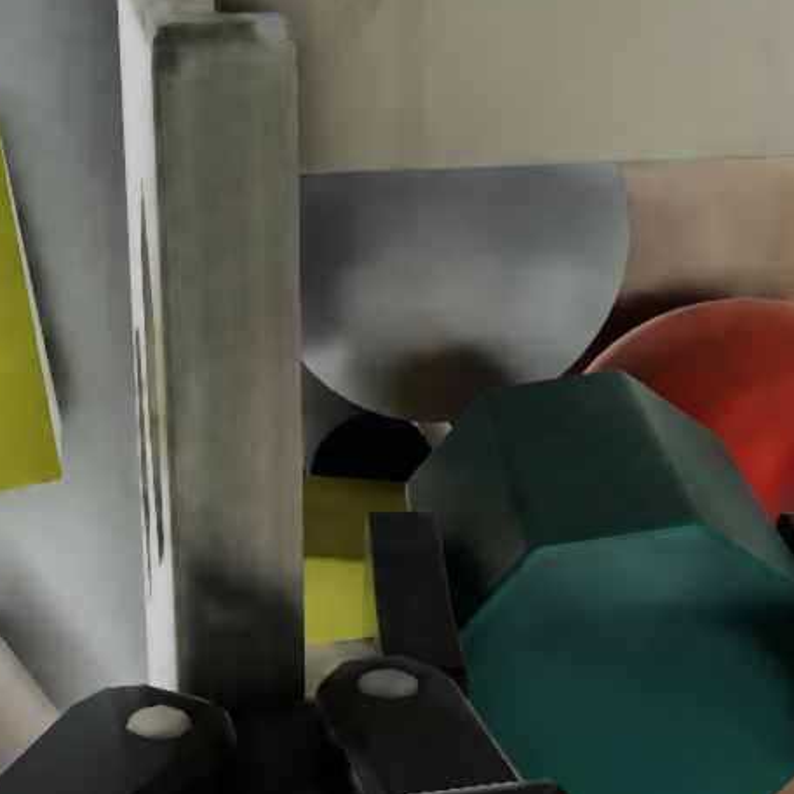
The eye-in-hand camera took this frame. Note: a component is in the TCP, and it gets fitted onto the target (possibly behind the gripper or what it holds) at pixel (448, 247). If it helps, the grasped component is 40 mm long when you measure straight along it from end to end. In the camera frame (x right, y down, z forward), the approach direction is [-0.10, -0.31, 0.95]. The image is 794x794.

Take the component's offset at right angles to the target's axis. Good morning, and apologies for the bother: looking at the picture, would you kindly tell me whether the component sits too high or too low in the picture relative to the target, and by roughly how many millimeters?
Too low, by 26.6 mm
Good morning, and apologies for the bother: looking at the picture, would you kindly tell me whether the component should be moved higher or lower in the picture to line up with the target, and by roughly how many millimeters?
Higher, by 26.6 mm
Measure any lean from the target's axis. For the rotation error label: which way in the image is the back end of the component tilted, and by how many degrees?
Left, 8°
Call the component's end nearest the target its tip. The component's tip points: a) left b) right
b
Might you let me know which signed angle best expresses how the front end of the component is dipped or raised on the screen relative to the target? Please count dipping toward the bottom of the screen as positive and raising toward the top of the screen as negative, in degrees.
-3°
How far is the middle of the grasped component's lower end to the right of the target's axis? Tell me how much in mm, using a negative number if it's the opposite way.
8.7
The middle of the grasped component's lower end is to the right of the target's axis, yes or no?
Yes
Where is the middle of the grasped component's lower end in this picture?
(567, 516)
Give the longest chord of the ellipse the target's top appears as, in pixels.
378 px
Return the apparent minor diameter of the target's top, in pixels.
353 px
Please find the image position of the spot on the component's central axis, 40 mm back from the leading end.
(631, 699)
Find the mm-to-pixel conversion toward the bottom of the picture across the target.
7.2
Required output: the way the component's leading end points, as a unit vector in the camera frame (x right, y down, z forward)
[0.03, -0.36, 0.93]
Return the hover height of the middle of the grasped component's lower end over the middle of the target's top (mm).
31.5 mm
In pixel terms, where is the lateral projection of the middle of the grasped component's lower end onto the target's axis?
(509, 309)
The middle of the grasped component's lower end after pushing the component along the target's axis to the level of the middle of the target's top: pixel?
(501, 429)
